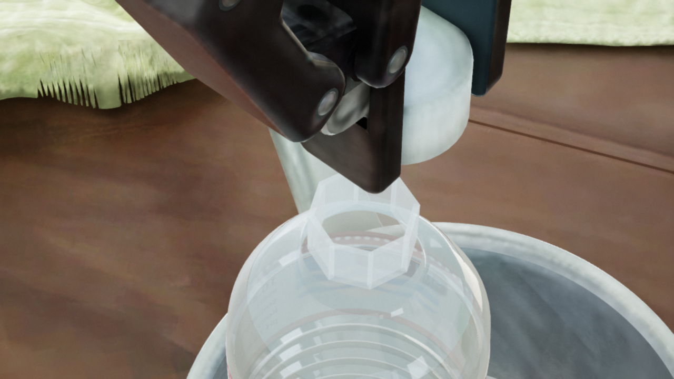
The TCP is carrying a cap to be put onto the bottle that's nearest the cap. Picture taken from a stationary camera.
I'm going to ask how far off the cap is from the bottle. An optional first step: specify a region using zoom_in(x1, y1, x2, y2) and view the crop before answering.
zoom_in(210, 0, 530, 320)
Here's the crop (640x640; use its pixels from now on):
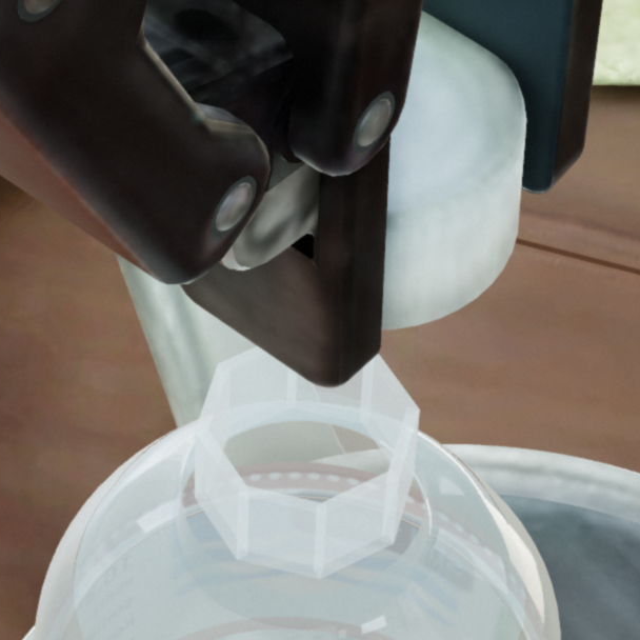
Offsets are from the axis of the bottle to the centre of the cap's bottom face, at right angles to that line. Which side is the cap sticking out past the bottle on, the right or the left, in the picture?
right
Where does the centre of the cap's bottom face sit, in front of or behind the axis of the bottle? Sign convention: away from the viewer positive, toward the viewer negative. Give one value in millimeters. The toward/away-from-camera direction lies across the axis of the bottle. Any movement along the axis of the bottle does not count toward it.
2.3
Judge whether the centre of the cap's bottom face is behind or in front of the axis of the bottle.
behind
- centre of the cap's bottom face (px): (370, 214)
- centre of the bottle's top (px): (307, 420)
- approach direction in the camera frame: [-0.01, 0.59, 0.81]
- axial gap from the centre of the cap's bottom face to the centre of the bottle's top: 33.5 mm
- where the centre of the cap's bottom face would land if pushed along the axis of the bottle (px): (358, 406)
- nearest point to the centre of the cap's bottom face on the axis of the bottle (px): (315, 228)
